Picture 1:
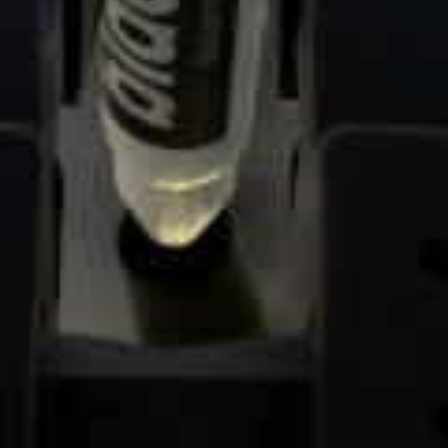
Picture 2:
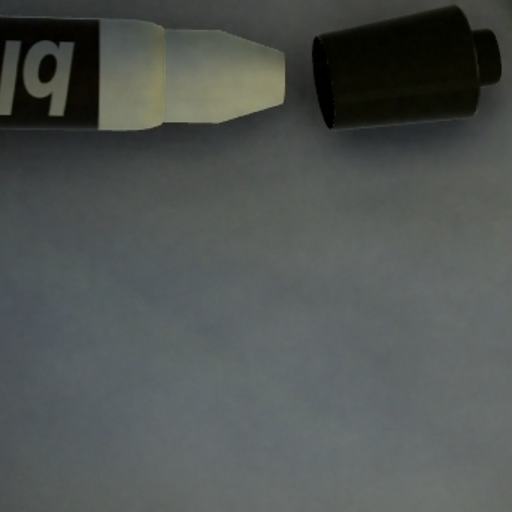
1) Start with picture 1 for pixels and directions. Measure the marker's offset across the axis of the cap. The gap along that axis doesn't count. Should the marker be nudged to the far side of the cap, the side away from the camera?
Yes
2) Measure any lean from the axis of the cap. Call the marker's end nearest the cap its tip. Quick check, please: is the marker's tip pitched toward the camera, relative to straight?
No
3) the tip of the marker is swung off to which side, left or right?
left
